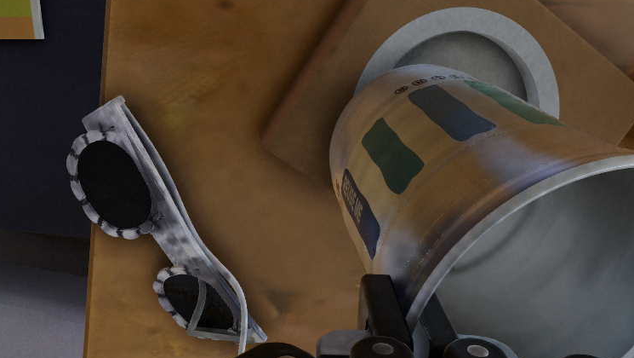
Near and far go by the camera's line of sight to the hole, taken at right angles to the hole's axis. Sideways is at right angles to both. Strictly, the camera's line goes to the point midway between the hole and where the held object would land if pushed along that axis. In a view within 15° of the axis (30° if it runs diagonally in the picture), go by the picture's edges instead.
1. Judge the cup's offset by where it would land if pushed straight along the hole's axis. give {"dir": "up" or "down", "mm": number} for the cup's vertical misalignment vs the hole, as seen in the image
{"dir": "down", "mm": 16}

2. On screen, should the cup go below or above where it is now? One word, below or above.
above

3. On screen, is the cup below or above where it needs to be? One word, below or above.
below

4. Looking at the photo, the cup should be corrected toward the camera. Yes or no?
No

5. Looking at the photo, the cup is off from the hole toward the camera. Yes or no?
Yes

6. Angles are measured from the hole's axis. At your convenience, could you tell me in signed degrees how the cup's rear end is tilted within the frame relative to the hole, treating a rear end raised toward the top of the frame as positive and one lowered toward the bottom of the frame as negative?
-8°

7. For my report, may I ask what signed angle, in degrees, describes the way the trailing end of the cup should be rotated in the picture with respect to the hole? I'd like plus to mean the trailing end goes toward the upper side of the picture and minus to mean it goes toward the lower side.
+8°

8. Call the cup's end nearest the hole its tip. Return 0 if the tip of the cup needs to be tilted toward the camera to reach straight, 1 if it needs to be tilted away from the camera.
1

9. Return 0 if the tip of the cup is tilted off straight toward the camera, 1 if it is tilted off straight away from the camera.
0

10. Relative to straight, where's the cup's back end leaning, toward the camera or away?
It's leaning away from the camera.
